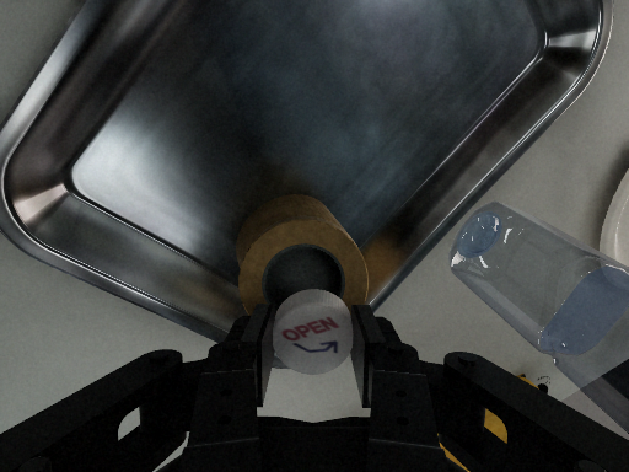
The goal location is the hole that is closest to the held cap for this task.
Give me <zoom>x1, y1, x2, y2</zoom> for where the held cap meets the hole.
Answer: <zoom>170, 200, 420, 450</zoom>
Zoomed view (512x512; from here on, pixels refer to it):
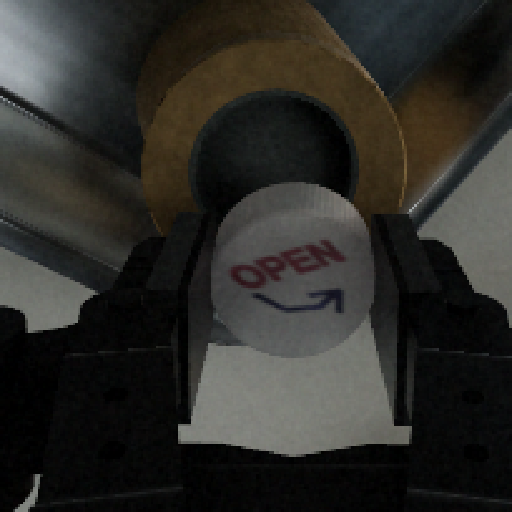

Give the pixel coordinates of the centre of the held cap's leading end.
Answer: [292, 254]

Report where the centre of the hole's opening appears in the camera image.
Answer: [274, 171]

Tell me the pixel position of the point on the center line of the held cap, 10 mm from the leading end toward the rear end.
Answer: [292, 279]

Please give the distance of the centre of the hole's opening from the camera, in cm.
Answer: 17.2 cm

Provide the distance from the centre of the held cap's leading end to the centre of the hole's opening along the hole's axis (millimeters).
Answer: 12.8 mm

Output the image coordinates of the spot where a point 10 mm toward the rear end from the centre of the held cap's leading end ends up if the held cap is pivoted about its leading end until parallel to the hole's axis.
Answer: [293, 275]

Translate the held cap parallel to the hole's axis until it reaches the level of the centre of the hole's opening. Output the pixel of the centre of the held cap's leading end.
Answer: [292, 231]

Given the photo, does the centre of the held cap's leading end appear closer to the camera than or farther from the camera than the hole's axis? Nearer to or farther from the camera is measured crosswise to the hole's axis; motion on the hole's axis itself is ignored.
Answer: farther

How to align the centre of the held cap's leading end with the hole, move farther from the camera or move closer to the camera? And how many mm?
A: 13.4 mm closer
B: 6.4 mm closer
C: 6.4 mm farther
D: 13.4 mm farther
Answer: A

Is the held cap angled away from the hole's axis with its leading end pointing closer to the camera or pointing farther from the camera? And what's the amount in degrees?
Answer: closer, 5°

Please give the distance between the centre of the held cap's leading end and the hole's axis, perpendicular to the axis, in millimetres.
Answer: 14.0 mm
